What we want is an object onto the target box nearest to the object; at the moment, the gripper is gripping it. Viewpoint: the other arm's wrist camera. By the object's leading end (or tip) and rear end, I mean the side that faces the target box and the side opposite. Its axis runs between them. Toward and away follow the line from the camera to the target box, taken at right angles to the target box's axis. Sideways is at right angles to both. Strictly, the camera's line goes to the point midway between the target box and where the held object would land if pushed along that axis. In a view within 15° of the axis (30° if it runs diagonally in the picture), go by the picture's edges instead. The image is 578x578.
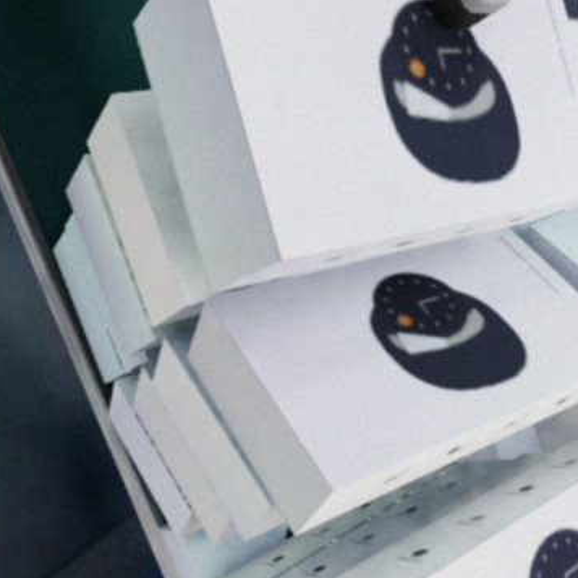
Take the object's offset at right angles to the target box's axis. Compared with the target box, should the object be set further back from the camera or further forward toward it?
Further back
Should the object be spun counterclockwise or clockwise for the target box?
Counterclockwise
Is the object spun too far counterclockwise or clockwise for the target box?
Clockwise
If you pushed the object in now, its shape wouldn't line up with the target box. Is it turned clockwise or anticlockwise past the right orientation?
It's turned clockwise past it.
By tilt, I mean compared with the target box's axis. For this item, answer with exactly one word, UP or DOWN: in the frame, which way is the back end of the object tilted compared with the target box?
DOWN
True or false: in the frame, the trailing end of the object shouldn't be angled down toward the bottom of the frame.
True
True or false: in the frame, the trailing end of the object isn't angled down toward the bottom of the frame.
False
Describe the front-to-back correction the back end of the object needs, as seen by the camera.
Leaning toward the camera
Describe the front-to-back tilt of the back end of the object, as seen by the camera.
Leaning away from the camera
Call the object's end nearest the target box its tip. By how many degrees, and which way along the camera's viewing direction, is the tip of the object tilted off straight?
2° toward the camera
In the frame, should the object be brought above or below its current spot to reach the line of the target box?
Above
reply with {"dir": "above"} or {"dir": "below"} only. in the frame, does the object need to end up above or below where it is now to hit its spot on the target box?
{"dir": "above"}
